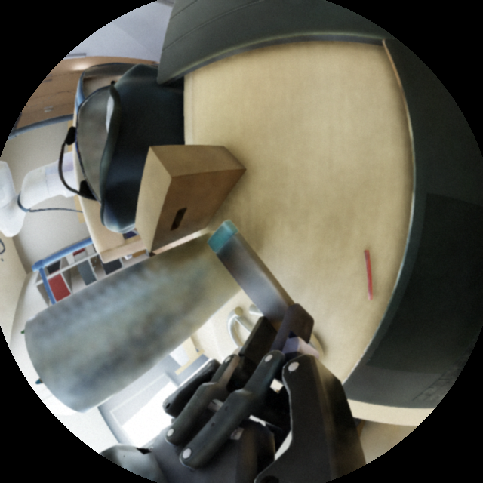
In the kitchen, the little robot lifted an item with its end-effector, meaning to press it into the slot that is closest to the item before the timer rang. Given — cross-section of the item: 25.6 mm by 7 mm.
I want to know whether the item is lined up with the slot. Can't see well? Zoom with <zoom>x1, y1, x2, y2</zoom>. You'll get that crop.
<zoom>120, 100, 380, 360</zoom>
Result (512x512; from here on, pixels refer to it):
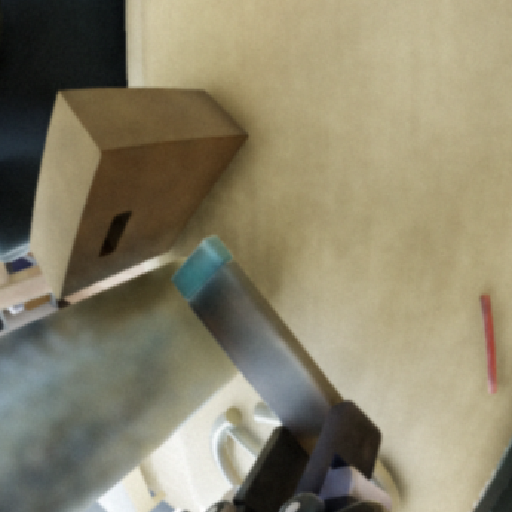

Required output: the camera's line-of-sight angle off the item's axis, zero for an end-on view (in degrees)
76°

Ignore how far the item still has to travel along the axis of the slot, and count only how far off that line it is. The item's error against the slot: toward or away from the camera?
Toward

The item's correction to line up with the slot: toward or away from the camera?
Away

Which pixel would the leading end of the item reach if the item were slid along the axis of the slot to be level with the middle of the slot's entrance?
[148, 200]

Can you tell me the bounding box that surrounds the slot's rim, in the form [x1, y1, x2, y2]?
[97, 210, 133, 258]

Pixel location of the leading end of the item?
[191, 257]

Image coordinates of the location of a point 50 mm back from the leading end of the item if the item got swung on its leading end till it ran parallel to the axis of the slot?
[279, 370]

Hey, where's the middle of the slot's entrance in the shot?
[114, 235]

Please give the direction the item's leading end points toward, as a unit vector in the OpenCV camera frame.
[-0.61, -0.78, 0.11]

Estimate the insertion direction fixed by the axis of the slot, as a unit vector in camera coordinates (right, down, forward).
[-0.61, -0.78, 0.12]

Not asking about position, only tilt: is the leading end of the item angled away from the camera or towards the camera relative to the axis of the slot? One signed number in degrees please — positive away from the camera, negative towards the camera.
-1

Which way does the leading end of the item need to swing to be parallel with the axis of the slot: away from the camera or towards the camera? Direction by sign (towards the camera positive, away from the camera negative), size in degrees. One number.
-1

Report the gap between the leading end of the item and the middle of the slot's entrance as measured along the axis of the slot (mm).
27.8 mm

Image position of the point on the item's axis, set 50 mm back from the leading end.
[278, 371]

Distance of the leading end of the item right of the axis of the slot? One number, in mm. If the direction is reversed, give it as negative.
18.6

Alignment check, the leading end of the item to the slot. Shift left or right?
Left
